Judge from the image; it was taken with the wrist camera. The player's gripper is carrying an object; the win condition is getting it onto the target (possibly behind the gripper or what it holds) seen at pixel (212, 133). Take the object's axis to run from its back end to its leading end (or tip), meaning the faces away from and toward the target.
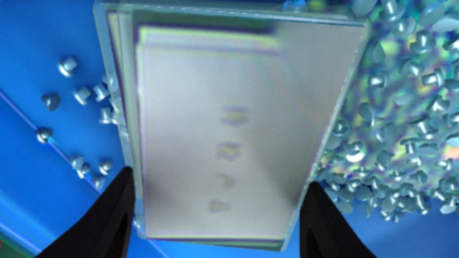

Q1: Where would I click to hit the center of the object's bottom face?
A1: (223, 155)
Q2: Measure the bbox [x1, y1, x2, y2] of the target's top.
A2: [88, 0, 358, 212]
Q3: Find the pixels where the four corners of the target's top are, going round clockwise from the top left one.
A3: (88, 0), (358, 13), (285, 212), (131, 199)
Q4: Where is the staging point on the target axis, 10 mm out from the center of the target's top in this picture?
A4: (210, 157)
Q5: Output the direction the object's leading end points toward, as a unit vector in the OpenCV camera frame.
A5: [0.09, -0.74, 0.67]
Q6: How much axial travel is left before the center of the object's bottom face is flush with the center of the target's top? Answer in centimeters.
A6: 0.8 cm
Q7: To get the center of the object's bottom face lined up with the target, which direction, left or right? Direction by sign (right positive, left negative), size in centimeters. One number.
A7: -0.4
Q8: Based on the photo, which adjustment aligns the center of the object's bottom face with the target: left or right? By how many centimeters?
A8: 0.4 cm left
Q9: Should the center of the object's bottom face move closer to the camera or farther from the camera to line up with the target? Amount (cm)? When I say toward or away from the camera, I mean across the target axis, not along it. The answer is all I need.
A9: 0.0 cm
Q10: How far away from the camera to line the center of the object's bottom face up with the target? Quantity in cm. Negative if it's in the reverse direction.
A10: 0.0
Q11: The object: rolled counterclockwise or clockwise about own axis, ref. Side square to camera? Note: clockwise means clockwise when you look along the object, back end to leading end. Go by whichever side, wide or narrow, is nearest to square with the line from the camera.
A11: Clockwise
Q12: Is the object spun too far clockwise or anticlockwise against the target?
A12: clockwise
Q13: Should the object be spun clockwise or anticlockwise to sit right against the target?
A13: anticlockwise
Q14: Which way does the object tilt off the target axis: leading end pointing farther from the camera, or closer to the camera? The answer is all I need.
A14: Farther
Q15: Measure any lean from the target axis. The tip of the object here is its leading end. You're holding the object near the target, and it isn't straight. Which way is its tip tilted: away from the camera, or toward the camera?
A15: away
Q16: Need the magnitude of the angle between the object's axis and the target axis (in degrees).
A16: 7
